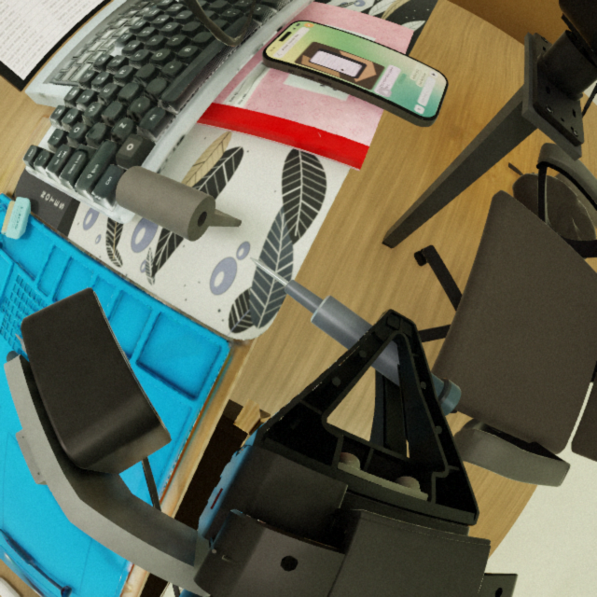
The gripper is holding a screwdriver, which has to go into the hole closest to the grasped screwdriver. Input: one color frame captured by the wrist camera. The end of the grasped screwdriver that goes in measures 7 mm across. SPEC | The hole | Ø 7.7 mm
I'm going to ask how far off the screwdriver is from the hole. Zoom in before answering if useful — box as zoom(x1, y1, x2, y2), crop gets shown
zoom(160, 150, 330, 320)
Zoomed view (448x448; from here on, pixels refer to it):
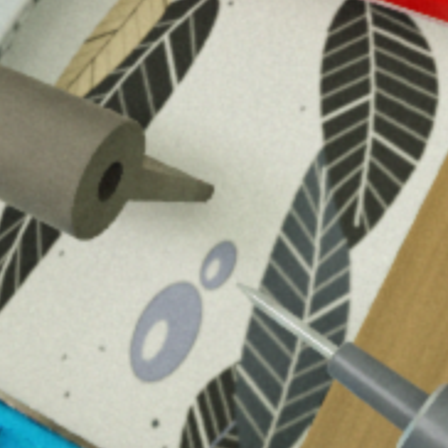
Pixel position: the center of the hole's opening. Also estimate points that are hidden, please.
x=110, y=181
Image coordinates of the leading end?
x=237, y=283
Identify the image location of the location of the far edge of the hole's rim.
x=117, y=185
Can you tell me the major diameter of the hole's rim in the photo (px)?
44 px
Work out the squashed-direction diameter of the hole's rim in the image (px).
18 px
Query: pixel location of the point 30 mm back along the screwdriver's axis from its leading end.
x=387, y=392
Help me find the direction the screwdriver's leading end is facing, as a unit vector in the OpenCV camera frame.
[-0.80, -0.58, 0.13]
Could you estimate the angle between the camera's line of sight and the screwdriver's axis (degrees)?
70°
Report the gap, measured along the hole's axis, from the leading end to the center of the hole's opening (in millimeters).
30.2 mm
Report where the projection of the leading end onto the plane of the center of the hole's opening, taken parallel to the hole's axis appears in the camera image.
x=85, y=209
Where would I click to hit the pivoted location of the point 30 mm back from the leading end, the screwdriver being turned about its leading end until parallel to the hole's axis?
x=404, y=366
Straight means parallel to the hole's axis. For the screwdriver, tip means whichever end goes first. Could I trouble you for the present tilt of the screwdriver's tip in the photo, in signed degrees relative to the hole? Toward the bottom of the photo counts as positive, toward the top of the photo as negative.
-9°
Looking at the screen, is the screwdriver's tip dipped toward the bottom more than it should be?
No
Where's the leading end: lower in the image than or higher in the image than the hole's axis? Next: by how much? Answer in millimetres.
Lower, 6.2 mm
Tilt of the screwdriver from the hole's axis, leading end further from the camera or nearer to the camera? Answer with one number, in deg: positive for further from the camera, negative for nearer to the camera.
+7
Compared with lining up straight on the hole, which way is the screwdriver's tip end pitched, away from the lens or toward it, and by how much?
Away from the lens, 7°
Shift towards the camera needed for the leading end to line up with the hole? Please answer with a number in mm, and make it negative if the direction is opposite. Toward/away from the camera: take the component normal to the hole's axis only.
-4.2
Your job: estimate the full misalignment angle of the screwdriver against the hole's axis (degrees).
11°
